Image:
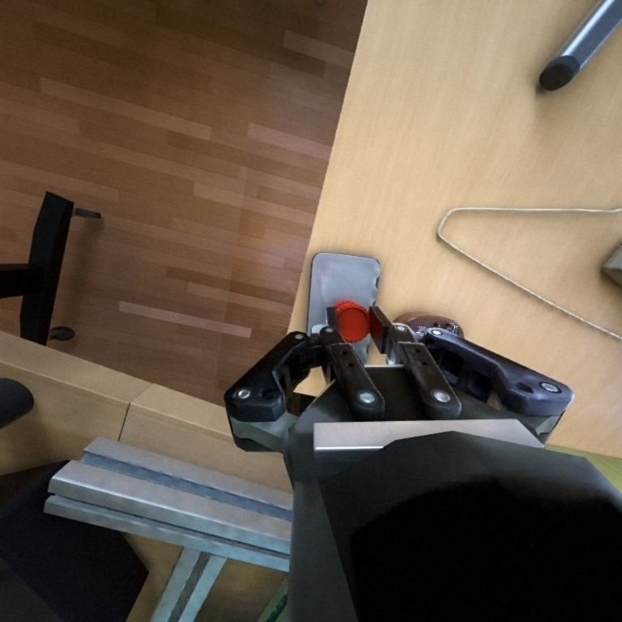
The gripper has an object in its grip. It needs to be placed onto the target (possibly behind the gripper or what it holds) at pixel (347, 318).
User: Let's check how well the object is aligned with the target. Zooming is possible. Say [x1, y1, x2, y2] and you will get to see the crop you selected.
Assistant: [300, 270, 400, 370]
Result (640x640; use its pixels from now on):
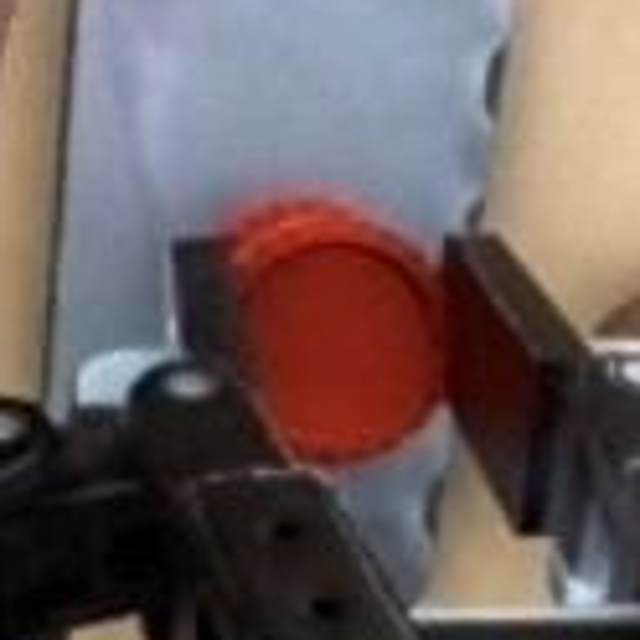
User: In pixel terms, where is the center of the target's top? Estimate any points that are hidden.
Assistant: [302, 309]
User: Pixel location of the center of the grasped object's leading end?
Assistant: [324, 336]
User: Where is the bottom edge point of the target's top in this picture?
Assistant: [298, 414]
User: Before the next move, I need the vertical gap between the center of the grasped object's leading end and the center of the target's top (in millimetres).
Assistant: 18.2 mm
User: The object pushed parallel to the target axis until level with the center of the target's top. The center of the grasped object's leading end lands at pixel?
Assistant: [296, 299]
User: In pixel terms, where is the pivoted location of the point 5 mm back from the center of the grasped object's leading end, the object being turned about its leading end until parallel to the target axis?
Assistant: [333, 347]
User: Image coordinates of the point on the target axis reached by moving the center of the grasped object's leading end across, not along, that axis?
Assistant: [331, 346]
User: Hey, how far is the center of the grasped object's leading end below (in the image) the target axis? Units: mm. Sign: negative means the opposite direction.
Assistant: -1.4
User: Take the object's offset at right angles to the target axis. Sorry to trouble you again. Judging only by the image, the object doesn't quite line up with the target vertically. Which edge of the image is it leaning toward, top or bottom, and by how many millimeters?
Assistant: Top, 1.4 mm
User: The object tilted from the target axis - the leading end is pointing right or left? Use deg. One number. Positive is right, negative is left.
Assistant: +3.1
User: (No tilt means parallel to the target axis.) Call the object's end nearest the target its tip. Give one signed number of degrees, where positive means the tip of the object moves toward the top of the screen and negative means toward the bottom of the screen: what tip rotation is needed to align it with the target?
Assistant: 8.3
